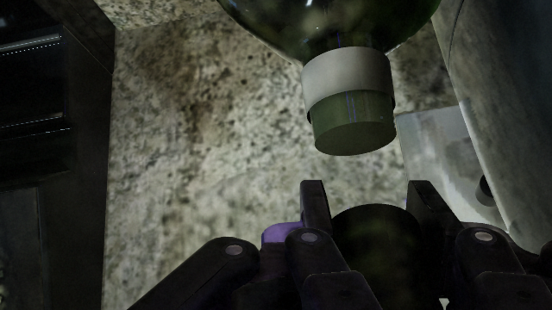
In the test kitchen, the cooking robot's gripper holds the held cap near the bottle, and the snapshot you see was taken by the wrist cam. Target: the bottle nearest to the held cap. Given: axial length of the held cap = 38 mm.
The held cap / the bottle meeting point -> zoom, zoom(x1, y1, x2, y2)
zoom(190, 10, 490, 310)
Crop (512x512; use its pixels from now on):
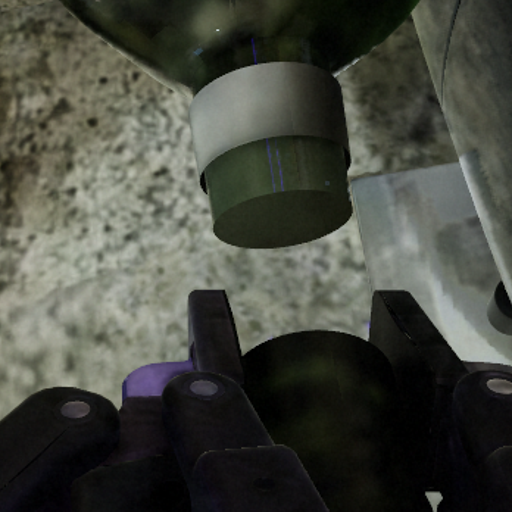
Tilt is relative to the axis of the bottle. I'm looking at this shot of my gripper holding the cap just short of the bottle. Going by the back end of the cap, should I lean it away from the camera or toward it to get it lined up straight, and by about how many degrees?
Away from the camera, 27°
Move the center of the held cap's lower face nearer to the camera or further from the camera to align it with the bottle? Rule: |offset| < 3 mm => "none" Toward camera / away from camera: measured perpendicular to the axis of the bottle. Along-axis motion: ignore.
none
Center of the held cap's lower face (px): [307, 389]
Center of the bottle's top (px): [282, 221]
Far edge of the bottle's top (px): [286, 247]
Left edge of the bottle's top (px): [213, 232]
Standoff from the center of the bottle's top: 33.2 mm
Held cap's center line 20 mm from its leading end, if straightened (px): [326, 503]
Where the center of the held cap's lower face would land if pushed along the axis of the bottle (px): [281, 222]
